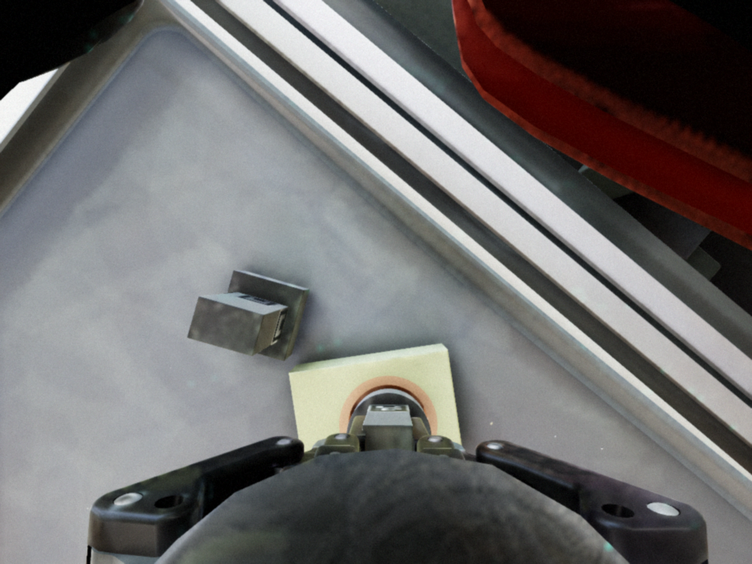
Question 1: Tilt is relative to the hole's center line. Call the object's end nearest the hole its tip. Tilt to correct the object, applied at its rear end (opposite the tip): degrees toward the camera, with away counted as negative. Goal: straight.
-9.8°
